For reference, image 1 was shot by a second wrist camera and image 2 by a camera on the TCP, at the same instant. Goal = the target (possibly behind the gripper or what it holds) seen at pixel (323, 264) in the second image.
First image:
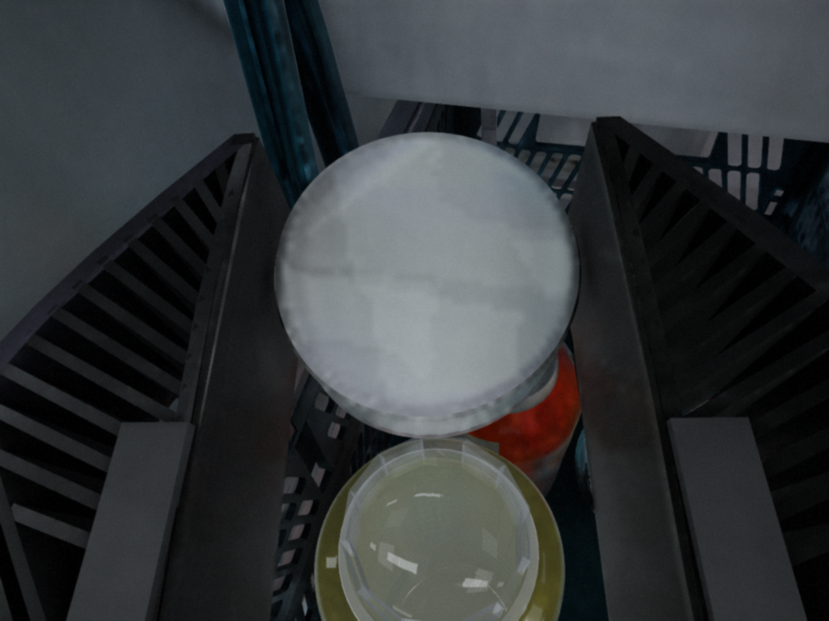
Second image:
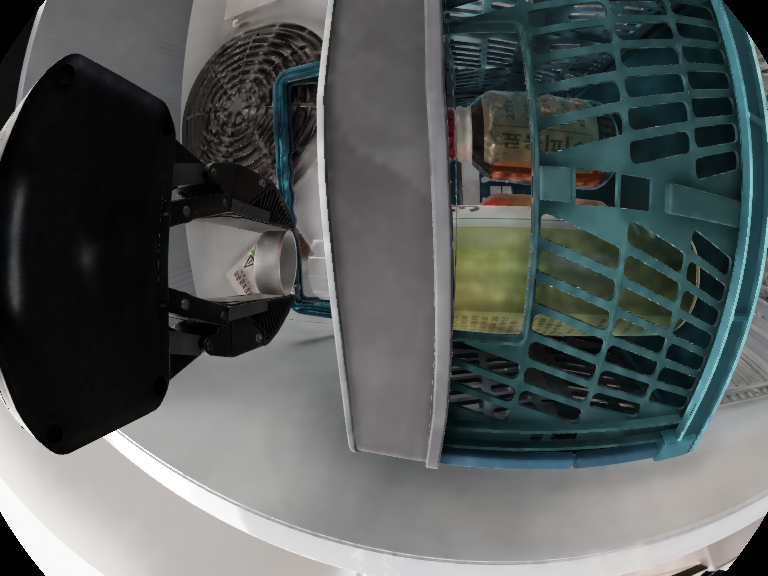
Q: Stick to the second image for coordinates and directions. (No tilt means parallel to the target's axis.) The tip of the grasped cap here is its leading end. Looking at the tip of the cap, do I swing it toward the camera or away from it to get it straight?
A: Toward
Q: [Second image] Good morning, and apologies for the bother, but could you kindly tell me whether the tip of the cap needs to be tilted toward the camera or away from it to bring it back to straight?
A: Toward
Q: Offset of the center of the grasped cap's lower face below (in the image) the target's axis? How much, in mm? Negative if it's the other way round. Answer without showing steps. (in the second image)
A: 0
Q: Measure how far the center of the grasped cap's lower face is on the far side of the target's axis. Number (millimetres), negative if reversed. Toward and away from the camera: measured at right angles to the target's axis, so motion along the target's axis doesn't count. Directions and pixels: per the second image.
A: 23
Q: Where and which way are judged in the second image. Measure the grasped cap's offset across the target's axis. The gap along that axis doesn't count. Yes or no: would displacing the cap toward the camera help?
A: Yes
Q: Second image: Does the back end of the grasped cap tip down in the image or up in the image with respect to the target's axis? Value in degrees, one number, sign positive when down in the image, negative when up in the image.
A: 0
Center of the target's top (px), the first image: (434, 524)
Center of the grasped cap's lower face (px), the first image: (430, 305)
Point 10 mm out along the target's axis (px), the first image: (432, 507)
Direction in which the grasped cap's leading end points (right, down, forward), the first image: [0.06, 0.35, 0.94]
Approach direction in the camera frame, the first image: [0.07, 0.59, 0.80]
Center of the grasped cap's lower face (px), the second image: (288, 263)
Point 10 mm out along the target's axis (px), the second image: (305, 264)
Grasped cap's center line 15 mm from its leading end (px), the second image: (265, 262)
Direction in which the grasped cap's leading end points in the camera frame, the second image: [1.00, 0.04, 0.04]
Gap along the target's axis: 34 mm
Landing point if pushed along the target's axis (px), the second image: (341, 264)
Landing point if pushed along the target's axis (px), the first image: (437, 406)
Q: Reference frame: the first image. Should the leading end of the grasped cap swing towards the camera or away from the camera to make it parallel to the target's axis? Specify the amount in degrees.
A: Towards, 16°
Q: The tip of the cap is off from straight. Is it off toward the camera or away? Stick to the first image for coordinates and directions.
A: away
